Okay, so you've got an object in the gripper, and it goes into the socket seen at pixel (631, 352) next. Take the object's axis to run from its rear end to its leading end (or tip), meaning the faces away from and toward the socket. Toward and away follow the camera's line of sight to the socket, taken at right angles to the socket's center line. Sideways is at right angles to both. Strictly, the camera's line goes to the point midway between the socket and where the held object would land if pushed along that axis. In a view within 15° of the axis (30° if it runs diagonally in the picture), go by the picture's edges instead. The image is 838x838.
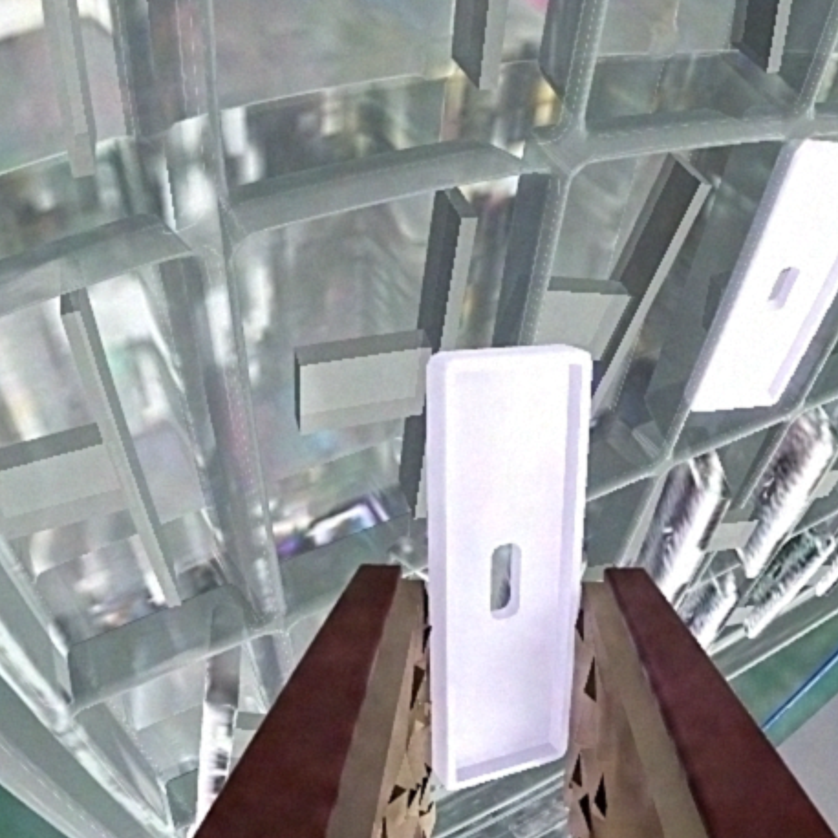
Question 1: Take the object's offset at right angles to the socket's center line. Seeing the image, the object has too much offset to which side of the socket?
The left
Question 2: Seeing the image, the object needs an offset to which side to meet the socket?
The right
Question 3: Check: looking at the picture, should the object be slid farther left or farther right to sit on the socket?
Farther right
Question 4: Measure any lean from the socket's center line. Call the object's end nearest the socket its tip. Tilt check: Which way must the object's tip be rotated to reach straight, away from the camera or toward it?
The tip must be rotated 29° toward the camera.
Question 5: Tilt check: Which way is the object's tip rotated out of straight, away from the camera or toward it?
The tip is rotated 29° away from the camera.
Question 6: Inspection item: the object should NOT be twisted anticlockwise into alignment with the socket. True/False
False
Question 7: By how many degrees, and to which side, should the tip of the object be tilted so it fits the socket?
15° to the right
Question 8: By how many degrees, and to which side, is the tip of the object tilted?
15° to the left
